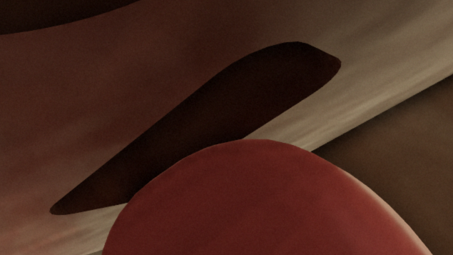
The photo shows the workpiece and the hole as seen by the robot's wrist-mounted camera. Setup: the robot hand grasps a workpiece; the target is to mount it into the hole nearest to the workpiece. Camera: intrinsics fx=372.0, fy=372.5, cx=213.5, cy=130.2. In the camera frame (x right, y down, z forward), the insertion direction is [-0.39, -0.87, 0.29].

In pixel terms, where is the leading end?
(197, 175)
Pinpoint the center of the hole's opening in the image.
(186, 147)
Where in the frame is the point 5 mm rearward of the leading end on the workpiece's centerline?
(212, 212)
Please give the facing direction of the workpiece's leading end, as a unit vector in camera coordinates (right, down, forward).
[-0.38, -0.81, 0.45]
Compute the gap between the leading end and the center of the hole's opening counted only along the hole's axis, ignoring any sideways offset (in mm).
2.0 mm
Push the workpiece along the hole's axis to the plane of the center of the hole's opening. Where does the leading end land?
(191, 160)
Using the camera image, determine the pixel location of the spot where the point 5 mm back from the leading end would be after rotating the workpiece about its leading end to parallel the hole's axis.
(213, 213)
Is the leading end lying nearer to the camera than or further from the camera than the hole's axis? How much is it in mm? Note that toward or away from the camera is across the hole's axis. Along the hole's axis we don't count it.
further, 6.2 mm
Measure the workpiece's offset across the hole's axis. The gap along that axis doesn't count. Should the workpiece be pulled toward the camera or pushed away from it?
pulled
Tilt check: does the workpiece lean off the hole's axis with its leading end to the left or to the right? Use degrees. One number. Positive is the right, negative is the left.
0
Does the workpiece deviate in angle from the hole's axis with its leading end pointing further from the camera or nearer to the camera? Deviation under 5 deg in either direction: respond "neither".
further
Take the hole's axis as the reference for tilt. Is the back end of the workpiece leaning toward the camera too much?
Yes
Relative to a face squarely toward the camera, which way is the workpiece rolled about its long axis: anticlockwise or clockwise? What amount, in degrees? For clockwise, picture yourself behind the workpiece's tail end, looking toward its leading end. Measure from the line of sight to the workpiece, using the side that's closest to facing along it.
anticlockwise, 28 deg
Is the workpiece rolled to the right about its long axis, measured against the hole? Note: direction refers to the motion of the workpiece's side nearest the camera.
yes
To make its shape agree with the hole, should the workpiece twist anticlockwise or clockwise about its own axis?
anticlockwise
